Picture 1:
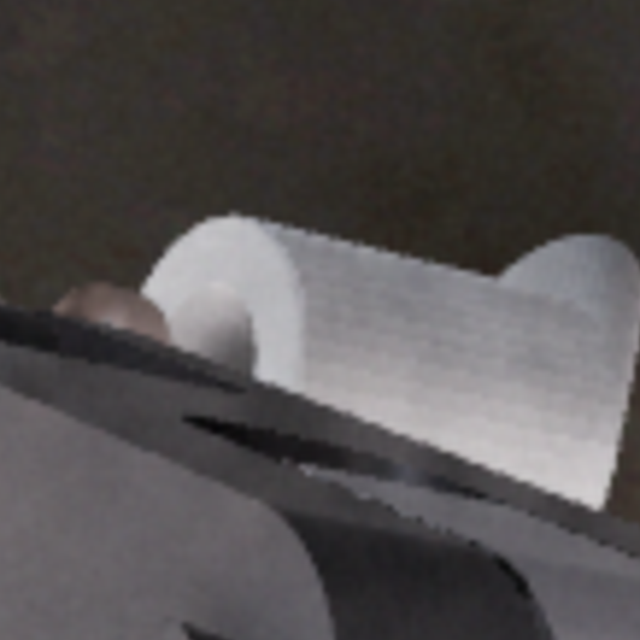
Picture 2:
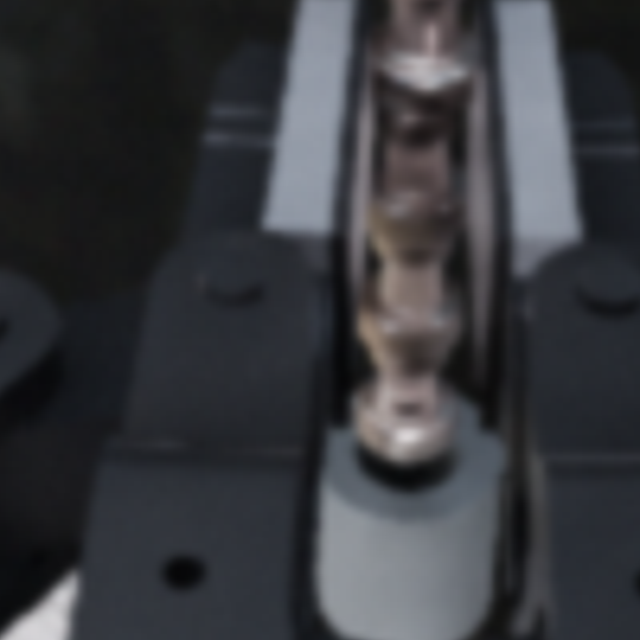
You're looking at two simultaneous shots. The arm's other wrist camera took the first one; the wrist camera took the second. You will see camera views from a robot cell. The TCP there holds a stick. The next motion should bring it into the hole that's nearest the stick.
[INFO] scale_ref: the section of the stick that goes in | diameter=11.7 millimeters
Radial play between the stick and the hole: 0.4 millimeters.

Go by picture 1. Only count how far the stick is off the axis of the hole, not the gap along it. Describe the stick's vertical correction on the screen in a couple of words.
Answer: Move it up
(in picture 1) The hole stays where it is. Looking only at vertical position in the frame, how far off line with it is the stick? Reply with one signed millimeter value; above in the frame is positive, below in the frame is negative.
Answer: -1.3 mm
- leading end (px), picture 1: (134, 382)
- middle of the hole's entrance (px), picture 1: (201, 375)
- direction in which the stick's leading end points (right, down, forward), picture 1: [0.80, 0.17, 0.57]
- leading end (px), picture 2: (406, 430)
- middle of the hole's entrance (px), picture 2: (408, 451)
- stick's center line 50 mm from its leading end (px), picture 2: (418, 71)
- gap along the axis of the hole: 5.7 mm
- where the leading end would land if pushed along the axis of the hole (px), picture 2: (405, 462)
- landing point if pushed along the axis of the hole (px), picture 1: (206, 397)
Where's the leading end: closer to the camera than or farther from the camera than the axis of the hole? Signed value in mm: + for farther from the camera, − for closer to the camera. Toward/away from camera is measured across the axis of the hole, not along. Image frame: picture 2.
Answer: -1.7
